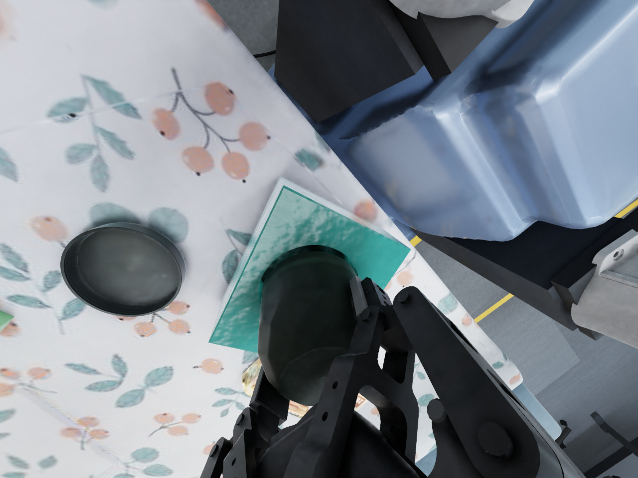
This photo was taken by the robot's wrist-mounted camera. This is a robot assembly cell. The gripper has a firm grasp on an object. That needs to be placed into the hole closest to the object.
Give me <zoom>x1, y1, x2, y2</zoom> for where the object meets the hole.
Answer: <zoom>200, 230, 410, 440</zoom>
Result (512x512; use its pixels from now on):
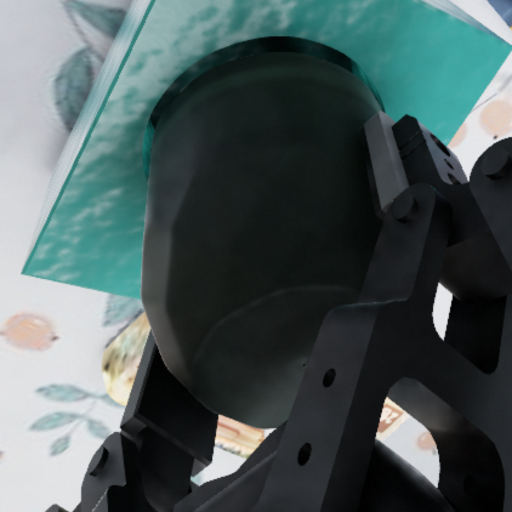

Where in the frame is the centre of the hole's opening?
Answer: [269, 150]

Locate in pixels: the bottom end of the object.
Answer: [272, 157]

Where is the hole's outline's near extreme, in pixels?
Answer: [238, 42]

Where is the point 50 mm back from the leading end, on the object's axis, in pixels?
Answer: [293, 291]

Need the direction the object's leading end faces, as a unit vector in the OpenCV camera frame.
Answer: [-0.12, -0.43, 0.90]

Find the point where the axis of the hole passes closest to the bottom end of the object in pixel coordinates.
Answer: [272, 158]

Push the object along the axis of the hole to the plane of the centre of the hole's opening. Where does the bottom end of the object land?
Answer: [270, 149]

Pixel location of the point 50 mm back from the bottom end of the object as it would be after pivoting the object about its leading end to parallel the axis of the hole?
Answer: [308, 280]

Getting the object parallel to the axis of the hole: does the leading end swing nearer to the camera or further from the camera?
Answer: Further

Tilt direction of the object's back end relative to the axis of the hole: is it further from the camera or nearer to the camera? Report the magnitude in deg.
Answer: Further, 2.3 degrees

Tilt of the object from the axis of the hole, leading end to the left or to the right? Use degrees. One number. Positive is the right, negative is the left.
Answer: 5.0
